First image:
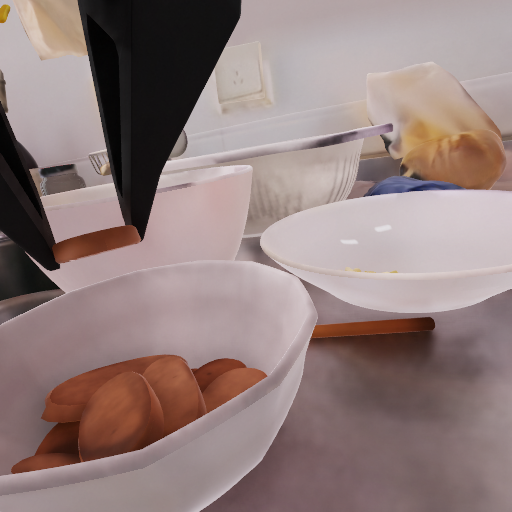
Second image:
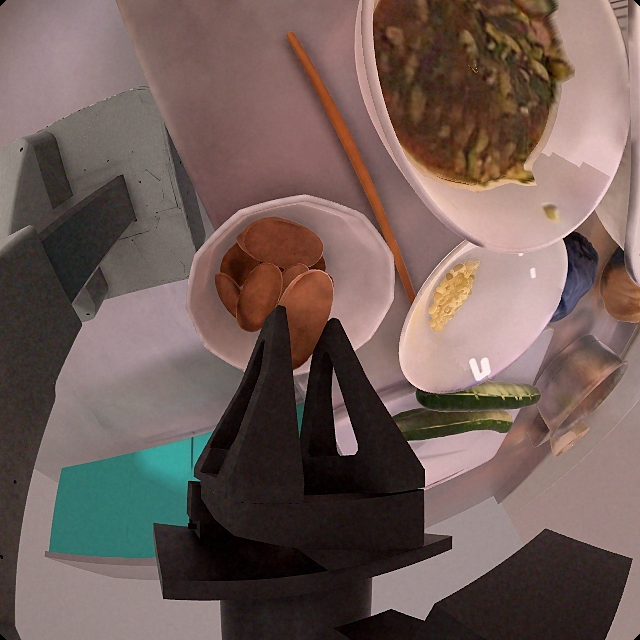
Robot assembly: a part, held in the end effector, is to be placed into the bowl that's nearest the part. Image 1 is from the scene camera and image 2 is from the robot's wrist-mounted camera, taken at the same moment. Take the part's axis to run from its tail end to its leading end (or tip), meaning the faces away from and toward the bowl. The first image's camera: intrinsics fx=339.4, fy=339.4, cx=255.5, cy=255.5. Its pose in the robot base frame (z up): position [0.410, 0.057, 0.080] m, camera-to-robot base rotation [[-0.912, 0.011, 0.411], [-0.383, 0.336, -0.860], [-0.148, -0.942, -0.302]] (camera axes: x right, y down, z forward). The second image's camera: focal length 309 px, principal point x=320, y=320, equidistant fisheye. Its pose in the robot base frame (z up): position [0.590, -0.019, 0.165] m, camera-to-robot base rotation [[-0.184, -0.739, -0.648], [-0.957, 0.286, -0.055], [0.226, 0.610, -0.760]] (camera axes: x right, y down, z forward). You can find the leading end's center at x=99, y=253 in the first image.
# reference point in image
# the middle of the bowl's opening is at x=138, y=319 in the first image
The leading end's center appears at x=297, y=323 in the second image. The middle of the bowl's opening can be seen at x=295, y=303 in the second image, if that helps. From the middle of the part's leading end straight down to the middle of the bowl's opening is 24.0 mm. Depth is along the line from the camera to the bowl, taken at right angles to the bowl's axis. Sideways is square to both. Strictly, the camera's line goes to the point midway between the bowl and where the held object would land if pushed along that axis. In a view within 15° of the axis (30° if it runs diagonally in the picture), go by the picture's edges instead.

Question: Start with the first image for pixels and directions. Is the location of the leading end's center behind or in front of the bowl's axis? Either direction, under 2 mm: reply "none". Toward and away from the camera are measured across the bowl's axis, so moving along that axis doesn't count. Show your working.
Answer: The first image: leading end at x=99, y=253, bowl at x=138, y=319
The second image: leading end at x=297, y=323, bowl at x=295, y=303
Let g be the gap along the axis, d the offset away from the first image's camera, and s the offset to the right in the first image
s ≈ -5.7 mm
In the first image it looks 23.5 mm out along the axis: 0.92 g + 0.4 d + 0.01 s = 23.5
In the second image it looks 8.8 mm out along the axis: 0.59 g - 0.61 d + 0.52 s = 8.8
Solving: g = 23.9 mm, d = 3.9 mm
Final answer: Behind

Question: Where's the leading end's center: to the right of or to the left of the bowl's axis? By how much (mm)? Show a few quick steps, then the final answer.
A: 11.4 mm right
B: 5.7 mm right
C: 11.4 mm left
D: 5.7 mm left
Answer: Leading end at x=99, y=253, bowl at x=138, y=319
Gap along the axis ≈ 24.0 mm
Pushed straight in, it lands at x=119, y=320
Its miss has a component of 18.5 px to the left
Scale that way ≈ 3.24 px/mm
Offset = 18.5 / 3.24 = 5.7 mm
Final answer: D

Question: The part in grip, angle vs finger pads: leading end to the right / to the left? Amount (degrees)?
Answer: Right, 1°

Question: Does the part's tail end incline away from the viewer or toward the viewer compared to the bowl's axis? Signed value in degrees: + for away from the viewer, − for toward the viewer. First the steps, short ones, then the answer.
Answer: If it were straight, the part would be seen about 78° from end-on
It's seen about 90° from end-on
Its tail end leans 90 - 78 = 12° away from the viewer, so its leading end points toward the viewer
Final answer: 12
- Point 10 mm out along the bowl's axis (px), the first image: x=130, y=292
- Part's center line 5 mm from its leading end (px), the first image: x=94, y=238
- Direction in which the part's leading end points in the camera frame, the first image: [0.25, 0.96, 0.12]
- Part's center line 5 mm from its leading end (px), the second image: x=299, y=328
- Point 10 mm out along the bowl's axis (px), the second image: x=298, y=315
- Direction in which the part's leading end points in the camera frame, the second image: [-0.31, -0.43, 0.85]
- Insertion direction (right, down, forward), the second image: [-0.23, -0.61, 0.76]
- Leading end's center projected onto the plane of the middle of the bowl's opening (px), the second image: x=289, y=294

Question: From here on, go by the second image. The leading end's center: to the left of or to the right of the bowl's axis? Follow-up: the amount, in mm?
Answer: Left, 1.9 mm

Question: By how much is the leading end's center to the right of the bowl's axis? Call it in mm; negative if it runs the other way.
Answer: -1.9
